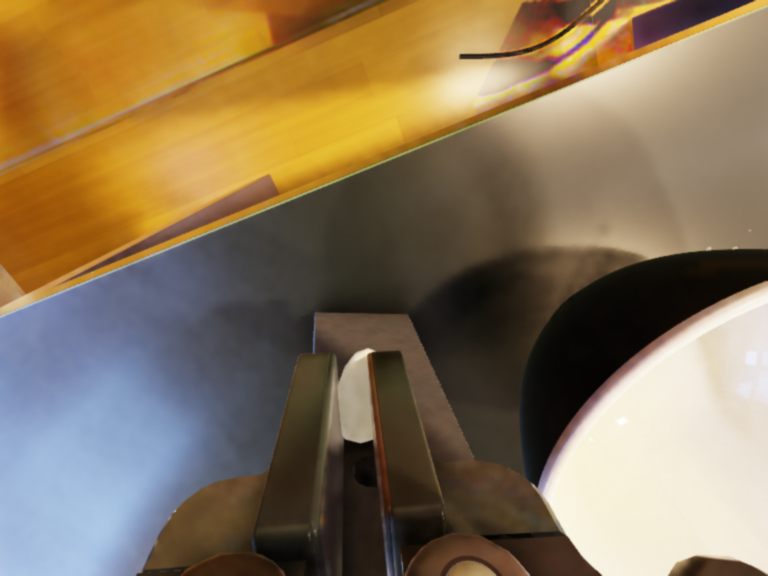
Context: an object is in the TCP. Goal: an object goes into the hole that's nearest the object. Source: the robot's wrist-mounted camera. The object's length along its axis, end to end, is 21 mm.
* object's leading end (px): (360, 442)
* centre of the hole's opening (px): (395, 469)
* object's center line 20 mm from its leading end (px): (368, 352)
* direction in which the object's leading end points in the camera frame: [-0.09, 0.96, 0.27]
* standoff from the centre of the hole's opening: 2.9 mm
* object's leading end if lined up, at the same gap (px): (396, 458)
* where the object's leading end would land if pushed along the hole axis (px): (359, 452)
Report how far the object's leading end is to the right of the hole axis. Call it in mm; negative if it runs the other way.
-7.6
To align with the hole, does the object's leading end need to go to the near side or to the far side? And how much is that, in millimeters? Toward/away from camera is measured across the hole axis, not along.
near side, 2.8 mm
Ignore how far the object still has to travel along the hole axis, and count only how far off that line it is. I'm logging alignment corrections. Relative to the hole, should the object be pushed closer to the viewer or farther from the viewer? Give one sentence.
It should be pushed closer to the viewer.
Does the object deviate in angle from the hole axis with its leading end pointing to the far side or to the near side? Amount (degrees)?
near side, 7°
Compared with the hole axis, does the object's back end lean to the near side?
no
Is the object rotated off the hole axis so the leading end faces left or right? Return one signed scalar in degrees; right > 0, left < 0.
1
